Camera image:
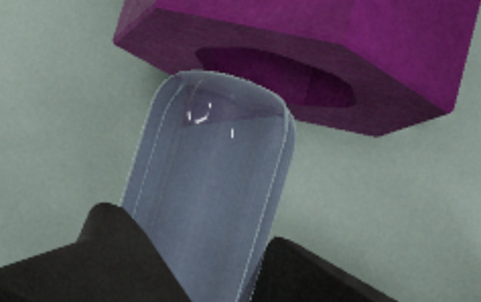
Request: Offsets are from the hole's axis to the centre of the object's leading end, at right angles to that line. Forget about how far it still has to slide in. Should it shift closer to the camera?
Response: Yes
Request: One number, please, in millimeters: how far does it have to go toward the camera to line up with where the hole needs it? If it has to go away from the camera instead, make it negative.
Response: +2.9 mm
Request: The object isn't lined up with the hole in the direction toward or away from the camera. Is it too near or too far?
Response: Too far
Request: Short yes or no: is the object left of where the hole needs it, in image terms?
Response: Yes
